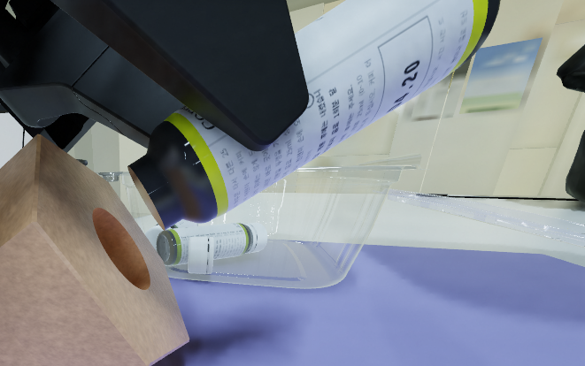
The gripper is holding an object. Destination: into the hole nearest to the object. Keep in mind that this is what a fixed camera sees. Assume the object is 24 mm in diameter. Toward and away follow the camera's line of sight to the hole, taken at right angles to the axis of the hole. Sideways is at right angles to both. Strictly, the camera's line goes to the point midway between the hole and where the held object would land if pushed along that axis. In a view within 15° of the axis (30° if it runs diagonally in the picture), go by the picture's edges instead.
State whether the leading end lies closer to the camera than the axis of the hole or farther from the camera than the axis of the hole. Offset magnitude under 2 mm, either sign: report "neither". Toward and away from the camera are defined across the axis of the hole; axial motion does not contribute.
closer
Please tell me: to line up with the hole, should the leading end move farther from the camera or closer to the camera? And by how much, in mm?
7.9 mm farther
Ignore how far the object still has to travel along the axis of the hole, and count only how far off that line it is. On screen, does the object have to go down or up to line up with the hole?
Down
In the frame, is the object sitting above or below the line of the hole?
Above
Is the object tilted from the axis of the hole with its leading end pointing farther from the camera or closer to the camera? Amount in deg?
15 deg closer
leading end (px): (146, 199)
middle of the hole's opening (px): (123, 248)
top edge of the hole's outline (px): (96, 207)
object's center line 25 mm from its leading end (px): (244, 137)
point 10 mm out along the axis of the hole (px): (154, 227)
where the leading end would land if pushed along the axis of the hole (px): (100, 231)
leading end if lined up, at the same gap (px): (165, 220)
